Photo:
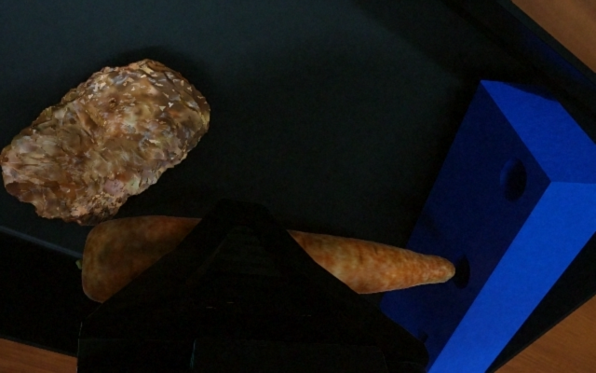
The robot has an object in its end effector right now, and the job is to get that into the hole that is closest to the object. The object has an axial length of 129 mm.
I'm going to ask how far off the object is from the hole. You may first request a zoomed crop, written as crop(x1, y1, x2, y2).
crop(320, 200, 490, 370)
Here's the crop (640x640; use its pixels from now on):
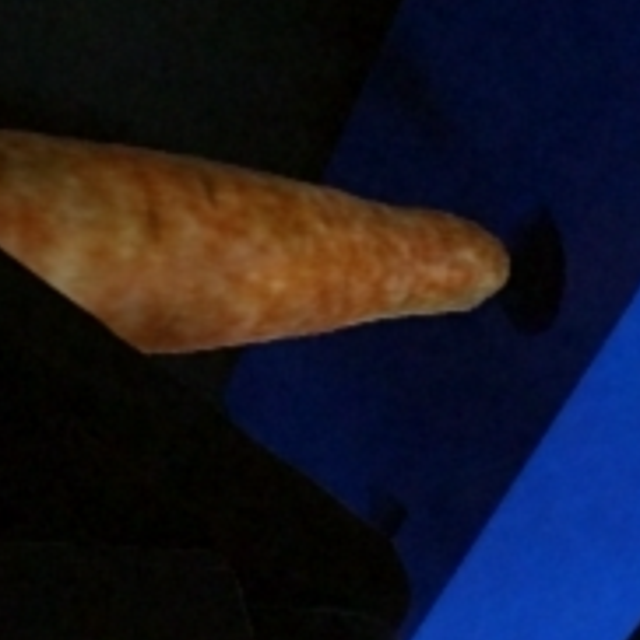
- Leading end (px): (505, 264)
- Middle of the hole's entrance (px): (528, 265)
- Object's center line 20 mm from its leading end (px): (321, 259)
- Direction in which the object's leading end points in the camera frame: [0.95, 0.07, 0.29]
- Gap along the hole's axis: 1.4 mm
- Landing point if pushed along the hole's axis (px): (519, 264)

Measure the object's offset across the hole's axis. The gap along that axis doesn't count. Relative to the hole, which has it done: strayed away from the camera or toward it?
away

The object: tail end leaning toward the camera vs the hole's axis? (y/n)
Yes

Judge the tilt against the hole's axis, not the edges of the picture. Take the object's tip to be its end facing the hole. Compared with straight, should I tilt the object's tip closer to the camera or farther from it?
Closer to the camera.
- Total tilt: 6°
